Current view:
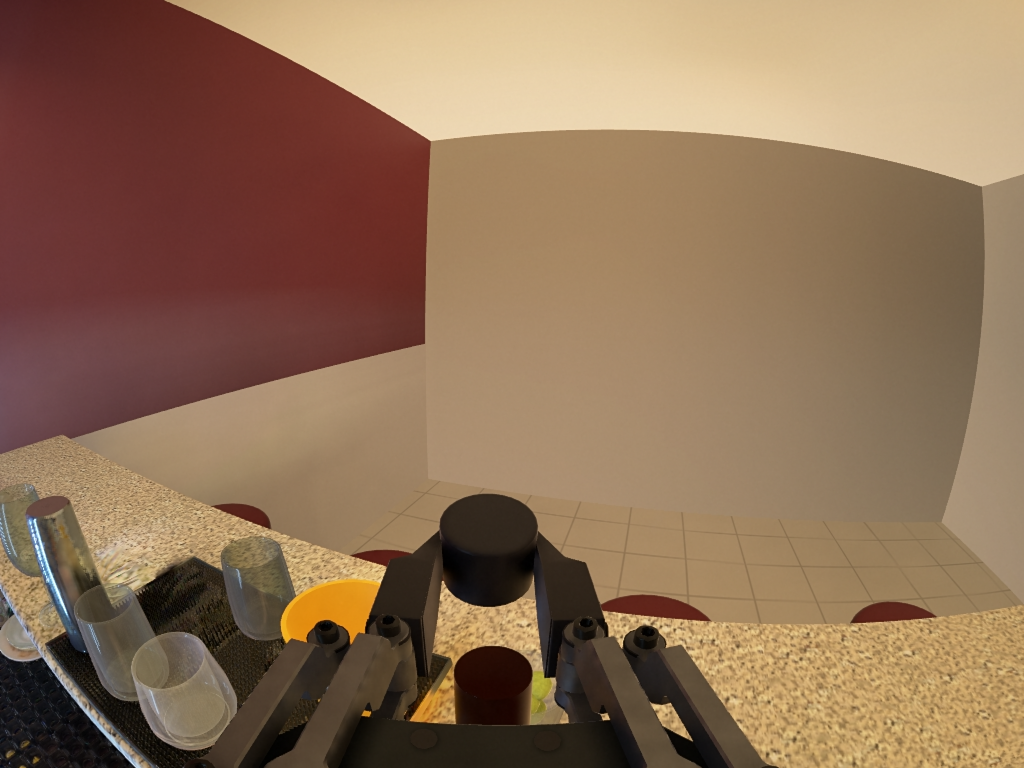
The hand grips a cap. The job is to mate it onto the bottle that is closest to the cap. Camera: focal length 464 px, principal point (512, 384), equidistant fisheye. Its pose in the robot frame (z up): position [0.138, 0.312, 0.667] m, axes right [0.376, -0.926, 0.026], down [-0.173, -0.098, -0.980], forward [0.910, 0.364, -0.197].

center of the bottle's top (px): (493, 670)
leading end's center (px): (488, 573)
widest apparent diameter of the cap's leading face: 90 px
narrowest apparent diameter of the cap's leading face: 63 px
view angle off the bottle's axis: 43°
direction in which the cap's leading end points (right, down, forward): [-0.04, 0.92, 0.38]
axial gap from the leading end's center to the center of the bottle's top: 33.5 mm
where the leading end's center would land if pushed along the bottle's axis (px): (487, 643)
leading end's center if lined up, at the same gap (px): (493, 599)
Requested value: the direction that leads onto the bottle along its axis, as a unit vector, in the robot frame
[0.00, 0.00, -1.00]
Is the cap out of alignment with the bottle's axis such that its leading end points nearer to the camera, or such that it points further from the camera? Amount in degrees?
11° further
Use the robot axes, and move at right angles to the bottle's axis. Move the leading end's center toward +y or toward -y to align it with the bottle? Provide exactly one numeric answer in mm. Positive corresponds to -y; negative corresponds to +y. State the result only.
+7.8
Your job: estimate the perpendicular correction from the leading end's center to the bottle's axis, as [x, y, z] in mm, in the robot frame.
[-12.7, -7.8, 0.0]
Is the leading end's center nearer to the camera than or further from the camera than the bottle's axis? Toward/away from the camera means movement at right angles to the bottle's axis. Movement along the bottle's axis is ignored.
further
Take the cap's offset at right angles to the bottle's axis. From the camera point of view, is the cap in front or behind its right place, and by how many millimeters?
Behind, 14.8 mm
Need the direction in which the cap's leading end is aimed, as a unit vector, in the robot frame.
[0.18, 0.09, -0.98]
